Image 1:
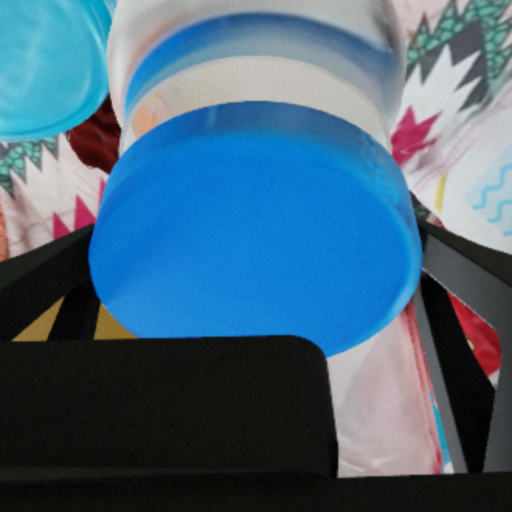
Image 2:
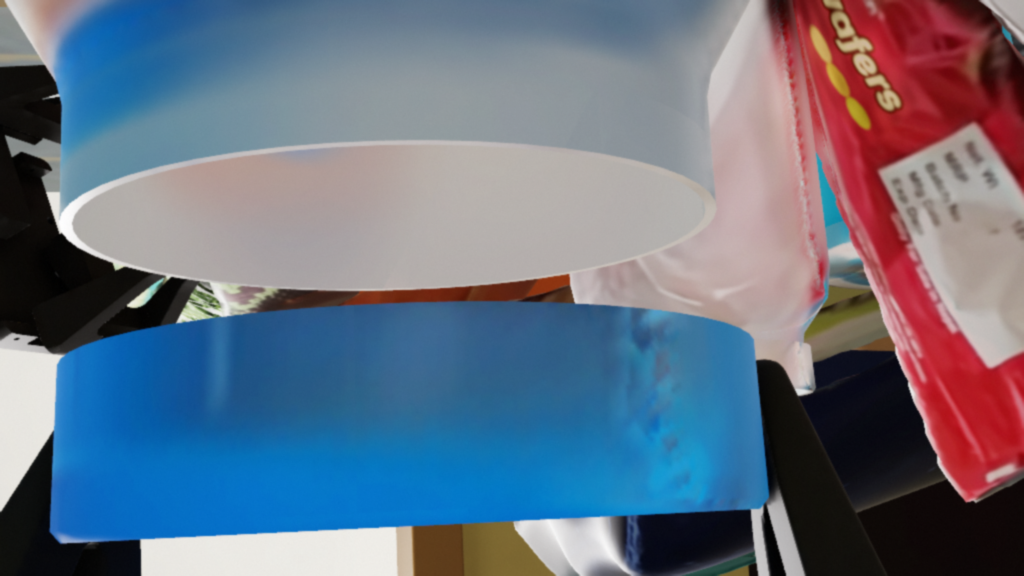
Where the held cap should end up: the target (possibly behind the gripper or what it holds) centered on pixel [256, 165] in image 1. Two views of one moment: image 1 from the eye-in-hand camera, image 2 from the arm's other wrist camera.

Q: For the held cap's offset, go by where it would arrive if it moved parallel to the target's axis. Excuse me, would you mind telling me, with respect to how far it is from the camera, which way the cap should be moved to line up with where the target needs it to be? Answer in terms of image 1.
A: Nearer the camera
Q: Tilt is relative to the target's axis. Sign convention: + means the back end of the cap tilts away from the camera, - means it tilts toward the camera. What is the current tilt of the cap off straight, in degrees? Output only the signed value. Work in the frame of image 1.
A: -2
